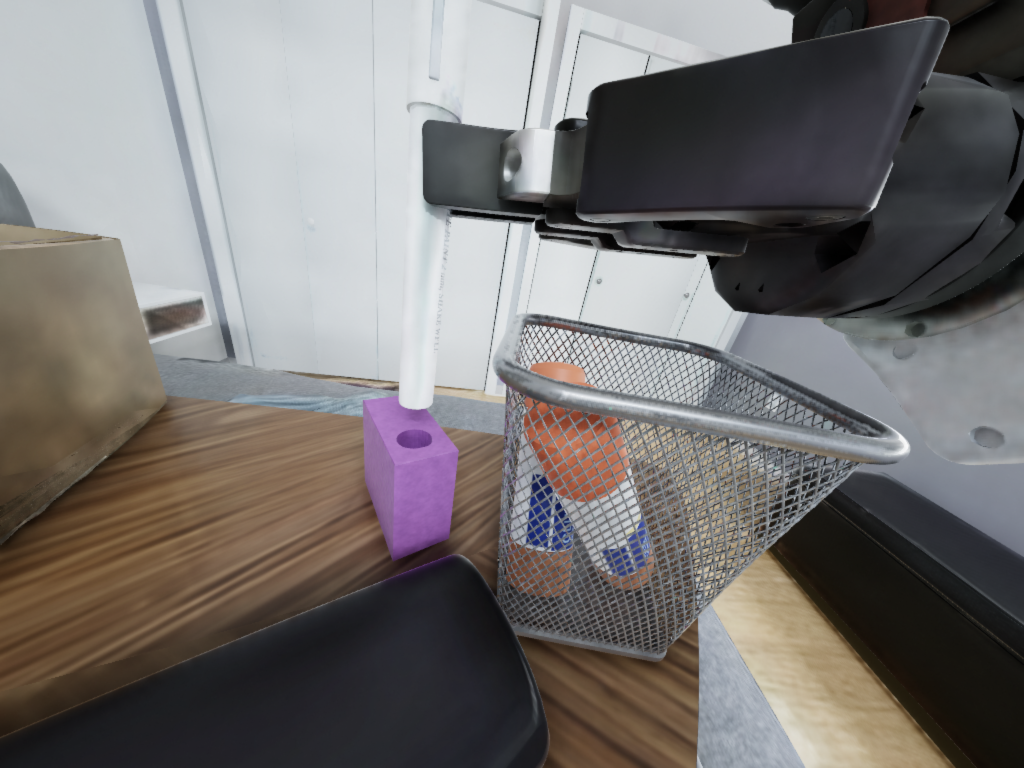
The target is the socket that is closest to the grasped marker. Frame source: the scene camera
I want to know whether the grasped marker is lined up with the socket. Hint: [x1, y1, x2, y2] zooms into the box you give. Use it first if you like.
[320, 250, 530, 460]
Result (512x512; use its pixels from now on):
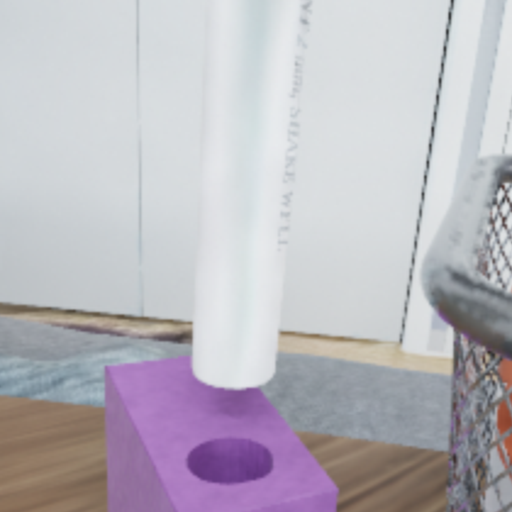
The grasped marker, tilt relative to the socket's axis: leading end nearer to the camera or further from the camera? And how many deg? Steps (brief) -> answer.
If it were straight, the grasped marker would be seen about 63° from end-on
It's seen about 66° from end-on
Its top leans 66 - 63 = 3° further from the camera, so its leading end points nearer to the camera
So: nearer, 3°
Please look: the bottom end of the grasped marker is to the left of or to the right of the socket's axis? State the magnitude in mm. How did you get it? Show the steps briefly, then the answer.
Leading end at (233, 374), socket at (231, 460)
Gap along the axis ≈ 16.5 mm
Pushed straight in, it lands at (230, 455)
Its miss has a component of 1.8 px to the left
Scale that way ≈ 5.8 px/mm
Offset = 1.8 / 5.8 = 0.3 mm
So: left, 0.3 mm
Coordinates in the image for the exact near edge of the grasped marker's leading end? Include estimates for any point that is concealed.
(232, 391)
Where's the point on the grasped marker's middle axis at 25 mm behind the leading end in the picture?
(243, 233)
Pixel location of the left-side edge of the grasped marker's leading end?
(191, 372)
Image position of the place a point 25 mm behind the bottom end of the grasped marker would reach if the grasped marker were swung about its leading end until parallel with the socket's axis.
(239, 235)
